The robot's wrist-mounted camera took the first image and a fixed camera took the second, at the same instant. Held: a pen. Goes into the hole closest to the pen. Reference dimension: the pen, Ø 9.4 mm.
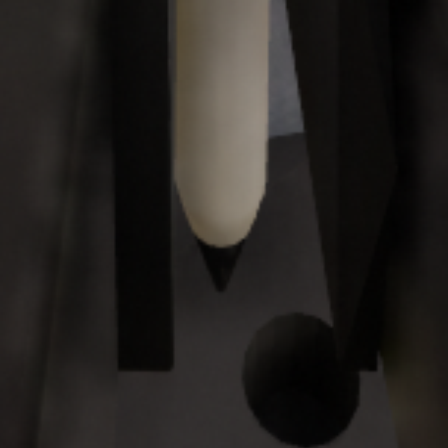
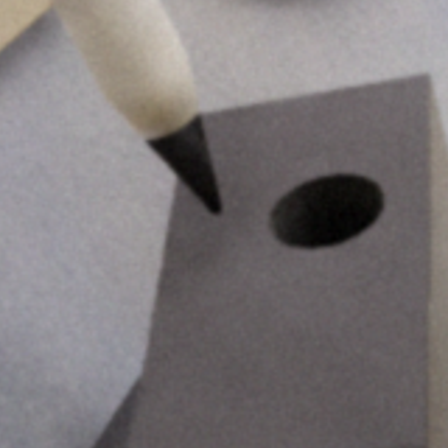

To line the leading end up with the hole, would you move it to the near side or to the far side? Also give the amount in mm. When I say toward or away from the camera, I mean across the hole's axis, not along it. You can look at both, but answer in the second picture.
0.5 mm to the far side
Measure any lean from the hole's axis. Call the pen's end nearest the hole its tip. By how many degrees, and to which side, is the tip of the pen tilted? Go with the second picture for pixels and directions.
9° to the right
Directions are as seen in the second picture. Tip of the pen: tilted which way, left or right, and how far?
9° to the right
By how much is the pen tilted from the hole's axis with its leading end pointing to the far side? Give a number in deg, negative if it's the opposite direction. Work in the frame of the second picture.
-10
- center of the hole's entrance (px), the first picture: (300, 378)
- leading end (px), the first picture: (220, 292)
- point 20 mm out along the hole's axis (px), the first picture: (308, 299)
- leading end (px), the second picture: (219, 216)
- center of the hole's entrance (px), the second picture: (326, 210)
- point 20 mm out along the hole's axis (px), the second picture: (279, 54)
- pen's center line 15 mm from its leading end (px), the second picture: (156, 96)
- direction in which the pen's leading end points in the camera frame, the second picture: [0.40, 0.81, 0.41]
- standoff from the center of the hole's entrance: 3.9 mm
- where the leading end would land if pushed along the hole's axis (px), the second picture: (229, 244)
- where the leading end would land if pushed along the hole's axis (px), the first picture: (220, 307)
